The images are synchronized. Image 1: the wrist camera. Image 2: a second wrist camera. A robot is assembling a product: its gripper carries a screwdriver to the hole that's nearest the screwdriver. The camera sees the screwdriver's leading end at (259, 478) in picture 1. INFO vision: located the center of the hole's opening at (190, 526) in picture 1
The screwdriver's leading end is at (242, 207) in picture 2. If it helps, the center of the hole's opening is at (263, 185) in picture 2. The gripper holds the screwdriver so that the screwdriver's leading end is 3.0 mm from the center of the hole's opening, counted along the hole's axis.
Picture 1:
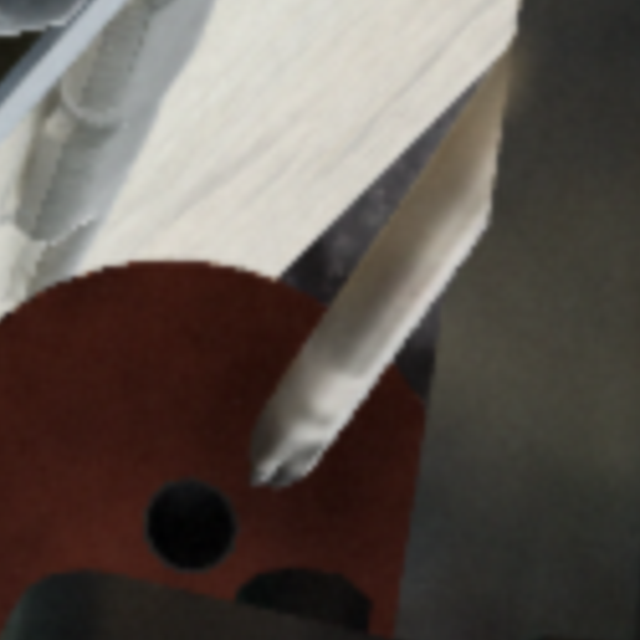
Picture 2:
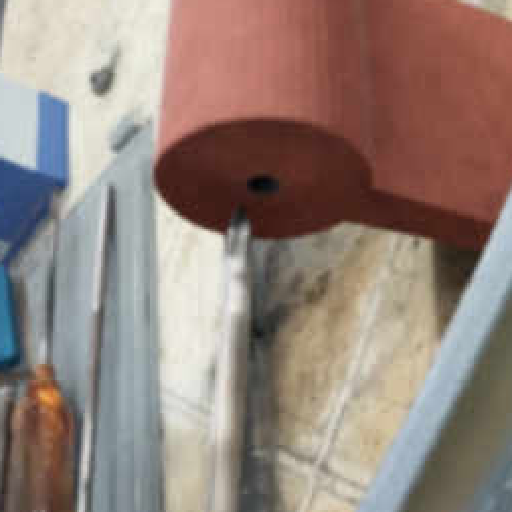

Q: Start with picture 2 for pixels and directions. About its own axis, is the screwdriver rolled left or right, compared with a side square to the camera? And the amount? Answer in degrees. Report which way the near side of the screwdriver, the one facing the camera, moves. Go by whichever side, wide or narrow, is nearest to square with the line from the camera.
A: Can't tell exactly from this view: somewhere between 22.0 degrees left and 8.0 degrees right. A closer look or another angle would help.
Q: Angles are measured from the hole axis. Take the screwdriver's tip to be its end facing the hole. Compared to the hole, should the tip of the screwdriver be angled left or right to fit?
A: Left.
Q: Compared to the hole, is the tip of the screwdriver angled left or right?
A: Right.
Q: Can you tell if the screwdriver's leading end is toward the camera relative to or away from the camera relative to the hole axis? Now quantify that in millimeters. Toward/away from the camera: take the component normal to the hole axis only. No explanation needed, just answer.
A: 3.1 mm away
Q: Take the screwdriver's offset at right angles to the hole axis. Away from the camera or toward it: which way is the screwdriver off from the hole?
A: away
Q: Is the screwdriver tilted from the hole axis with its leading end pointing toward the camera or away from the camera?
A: Toward
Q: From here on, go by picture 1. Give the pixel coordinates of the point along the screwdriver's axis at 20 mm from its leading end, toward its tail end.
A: (347, 353)
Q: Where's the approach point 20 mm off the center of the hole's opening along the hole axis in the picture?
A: (265, 419)
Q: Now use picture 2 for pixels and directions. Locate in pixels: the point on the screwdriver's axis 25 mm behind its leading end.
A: (233, 335)
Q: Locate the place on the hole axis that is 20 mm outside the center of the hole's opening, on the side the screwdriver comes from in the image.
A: (260, 282)
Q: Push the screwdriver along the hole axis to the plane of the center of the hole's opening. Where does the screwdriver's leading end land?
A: (242, 193)
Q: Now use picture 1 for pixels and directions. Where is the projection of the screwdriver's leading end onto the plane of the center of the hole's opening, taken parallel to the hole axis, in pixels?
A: (248, 493)
